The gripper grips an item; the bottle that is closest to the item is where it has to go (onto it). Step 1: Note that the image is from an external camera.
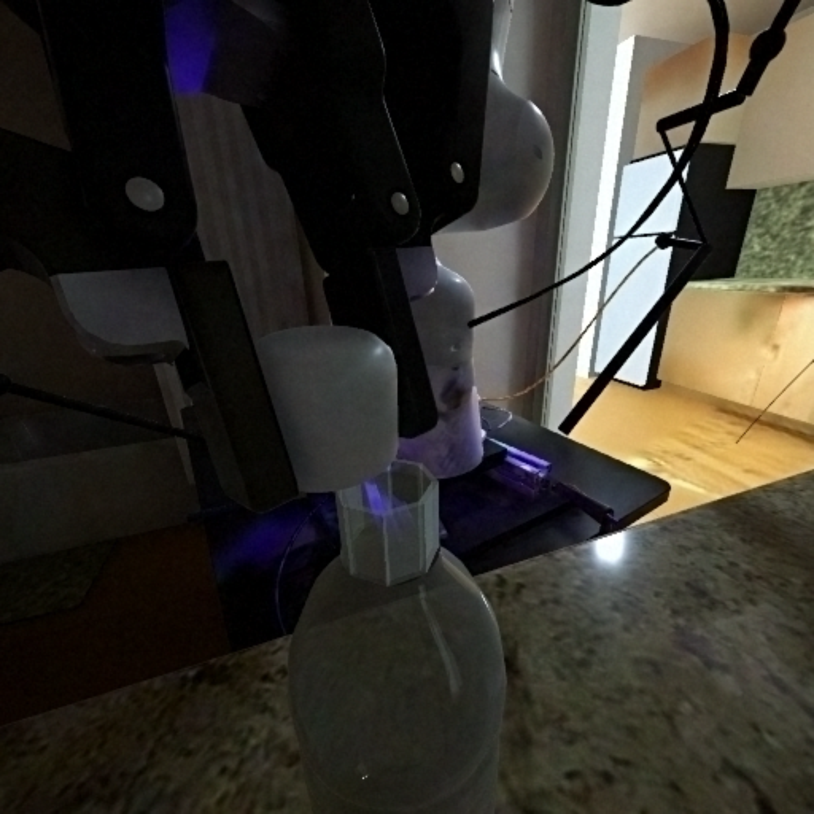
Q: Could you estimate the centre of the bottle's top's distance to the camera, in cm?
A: 8.5 cm
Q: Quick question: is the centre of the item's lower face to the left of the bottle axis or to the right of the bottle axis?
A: left
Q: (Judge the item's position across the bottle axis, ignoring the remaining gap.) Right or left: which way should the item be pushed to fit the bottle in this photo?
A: It should be pushed to the right.
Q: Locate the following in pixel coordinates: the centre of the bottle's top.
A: (386, 482)
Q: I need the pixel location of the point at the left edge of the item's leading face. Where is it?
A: (255, 453)
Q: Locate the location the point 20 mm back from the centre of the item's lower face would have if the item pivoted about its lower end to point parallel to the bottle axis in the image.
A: (316, 352)
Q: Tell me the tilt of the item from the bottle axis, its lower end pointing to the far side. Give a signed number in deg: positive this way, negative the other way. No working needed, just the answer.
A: 7
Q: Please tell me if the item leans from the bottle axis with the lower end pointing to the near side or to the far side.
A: far side
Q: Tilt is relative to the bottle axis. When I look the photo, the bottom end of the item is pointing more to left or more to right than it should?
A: left
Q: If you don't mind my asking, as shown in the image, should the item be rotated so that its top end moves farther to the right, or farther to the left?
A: Its top end should move 2° farther to the left.
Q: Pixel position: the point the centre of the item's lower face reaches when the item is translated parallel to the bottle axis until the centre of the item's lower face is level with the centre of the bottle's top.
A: (334, 490)
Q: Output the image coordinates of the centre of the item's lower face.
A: (328, 447)
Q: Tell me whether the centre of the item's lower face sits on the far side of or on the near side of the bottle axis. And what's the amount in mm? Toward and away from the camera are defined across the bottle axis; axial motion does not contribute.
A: near side, 0.5 mm
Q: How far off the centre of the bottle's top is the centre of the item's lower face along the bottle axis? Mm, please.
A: 10.5 mm
